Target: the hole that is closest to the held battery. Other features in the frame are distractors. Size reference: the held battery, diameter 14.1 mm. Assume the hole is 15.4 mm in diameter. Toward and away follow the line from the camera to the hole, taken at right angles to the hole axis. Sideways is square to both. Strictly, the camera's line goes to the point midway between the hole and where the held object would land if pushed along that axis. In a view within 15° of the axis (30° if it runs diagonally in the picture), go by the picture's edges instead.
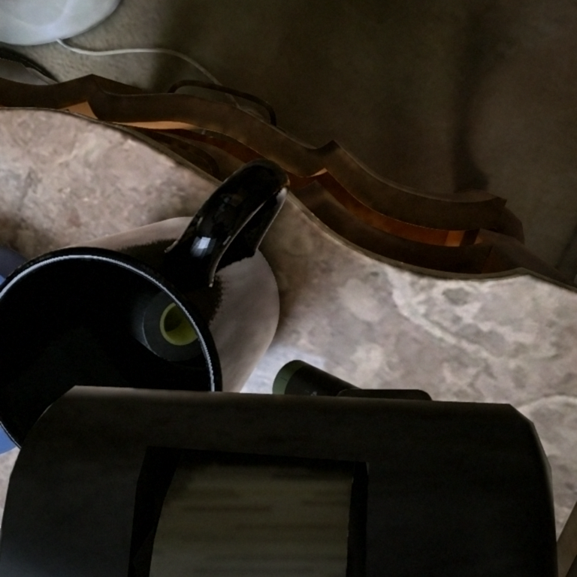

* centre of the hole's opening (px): (182, 322)
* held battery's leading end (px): (288, 381)
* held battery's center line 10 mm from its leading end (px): (312, 394)
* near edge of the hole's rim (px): (166, 313)
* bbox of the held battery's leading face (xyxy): [268, 358, 306, 404]
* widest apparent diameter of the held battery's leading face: 50 px
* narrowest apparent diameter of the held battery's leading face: 33 px
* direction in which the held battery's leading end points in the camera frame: [-0.65, -0.22, 0.73]
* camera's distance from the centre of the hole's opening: 22.1 cm
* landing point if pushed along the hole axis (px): (190, 326)
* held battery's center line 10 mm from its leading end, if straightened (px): (307, 392)
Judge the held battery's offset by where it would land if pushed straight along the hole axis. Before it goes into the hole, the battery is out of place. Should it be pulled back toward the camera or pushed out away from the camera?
Pulled back
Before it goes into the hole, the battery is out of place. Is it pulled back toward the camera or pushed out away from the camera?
Pushed out
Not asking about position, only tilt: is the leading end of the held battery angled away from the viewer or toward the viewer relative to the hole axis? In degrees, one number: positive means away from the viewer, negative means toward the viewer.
-11
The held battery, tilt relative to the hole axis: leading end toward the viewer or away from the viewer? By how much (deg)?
toward, 11 degrees
